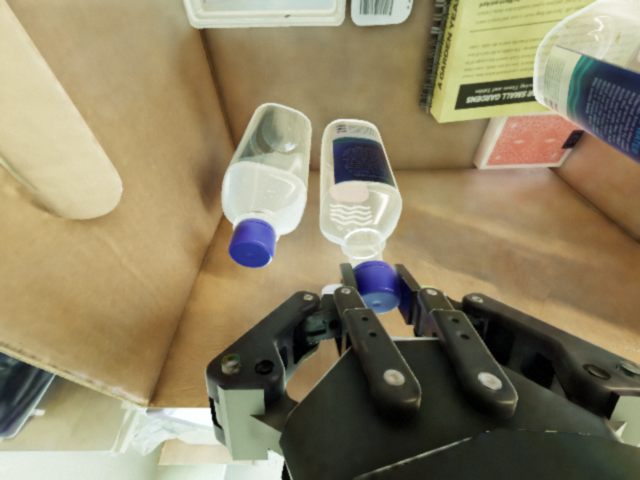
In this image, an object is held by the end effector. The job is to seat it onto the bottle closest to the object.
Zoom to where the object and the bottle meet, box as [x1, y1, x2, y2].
[310, 220, 420, 330]
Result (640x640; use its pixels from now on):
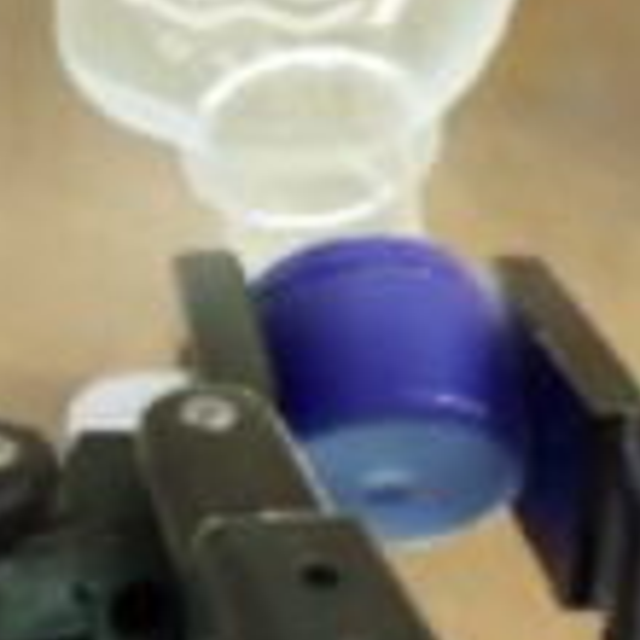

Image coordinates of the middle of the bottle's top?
(326, 257)

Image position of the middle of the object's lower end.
(359, 312)

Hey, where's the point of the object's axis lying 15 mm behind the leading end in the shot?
(377, 429)

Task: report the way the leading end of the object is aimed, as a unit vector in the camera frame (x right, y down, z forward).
[0.02, -0.71, 0.70]

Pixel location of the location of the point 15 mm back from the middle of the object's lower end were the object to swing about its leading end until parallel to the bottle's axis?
(378, 430)

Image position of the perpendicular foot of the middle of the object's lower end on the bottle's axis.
(339, 349)

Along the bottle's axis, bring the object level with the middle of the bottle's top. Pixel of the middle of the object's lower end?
(344, 220)

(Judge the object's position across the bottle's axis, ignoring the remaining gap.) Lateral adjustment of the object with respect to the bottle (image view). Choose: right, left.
Left

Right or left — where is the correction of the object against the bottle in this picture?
Left

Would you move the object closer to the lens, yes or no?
No

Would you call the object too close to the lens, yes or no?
Yes
